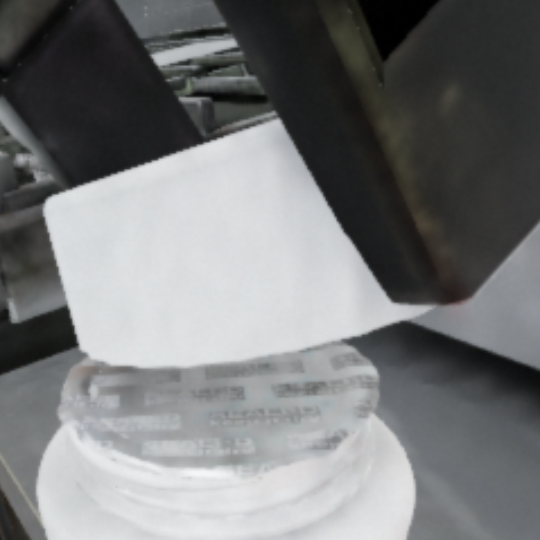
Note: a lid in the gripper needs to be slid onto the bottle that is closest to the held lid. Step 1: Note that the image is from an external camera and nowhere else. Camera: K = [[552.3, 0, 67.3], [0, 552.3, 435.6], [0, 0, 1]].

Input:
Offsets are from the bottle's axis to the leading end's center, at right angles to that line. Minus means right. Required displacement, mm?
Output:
7.2 mm
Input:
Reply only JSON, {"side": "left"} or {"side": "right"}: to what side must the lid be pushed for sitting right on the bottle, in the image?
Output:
{"side": "left"}
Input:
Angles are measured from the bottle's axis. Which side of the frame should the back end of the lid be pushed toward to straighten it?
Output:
Right
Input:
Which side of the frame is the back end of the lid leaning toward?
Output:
Left
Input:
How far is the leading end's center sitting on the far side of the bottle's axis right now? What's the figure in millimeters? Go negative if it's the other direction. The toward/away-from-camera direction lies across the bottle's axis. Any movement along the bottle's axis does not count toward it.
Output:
8.4
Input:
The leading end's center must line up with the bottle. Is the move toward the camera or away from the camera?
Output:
Toward
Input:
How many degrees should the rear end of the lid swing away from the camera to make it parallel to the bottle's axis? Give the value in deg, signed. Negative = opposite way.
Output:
-10
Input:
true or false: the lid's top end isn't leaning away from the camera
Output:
false
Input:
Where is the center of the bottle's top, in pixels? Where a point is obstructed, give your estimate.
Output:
(206, 375)
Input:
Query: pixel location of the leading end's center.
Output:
(264, 291)
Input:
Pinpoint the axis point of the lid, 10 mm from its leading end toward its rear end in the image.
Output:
(252, 213)
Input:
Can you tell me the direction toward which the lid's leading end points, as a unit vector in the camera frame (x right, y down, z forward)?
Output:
[0.29, 0.87, 0.39]
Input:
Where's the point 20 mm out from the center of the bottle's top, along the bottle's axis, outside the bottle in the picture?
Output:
(203, 223)
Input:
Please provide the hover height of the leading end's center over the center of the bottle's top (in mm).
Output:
7.9 mm
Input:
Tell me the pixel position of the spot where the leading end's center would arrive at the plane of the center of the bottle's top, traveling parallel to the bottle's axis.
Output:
(262, 343)
